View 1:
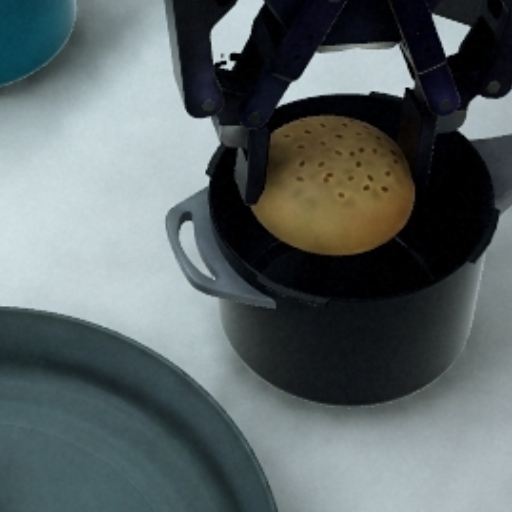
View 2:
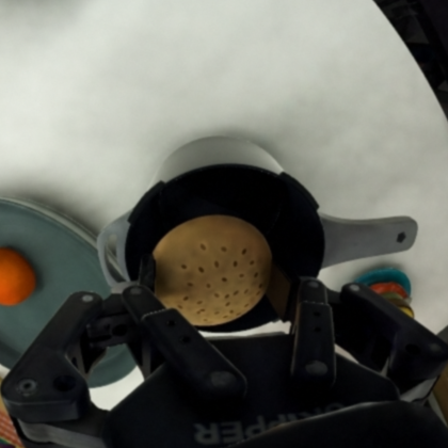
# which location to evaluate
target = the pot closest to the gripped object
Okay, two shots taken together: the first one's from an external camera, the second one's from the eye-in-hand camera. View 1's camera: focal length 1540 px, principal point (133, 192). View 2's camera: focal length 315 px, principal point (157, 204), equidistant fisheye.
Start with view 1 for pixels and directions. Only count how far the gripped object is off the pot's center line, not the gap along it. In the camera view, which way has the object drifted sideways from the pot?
To the left

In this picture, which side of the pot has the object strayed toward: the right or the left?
It has strayed toward the left.

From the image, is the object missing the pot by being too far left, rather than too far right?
Yes

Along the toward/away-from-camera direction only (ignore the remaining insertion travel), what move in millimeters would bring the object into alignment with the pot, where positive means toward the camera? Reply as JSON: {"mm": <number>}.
{"mm": -4}

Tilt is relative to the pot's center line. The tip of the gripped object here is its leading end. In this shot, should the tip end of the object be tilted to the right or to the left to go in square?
It should be tilted to the right.

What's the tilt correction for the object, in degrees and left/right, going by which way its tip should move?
6° right
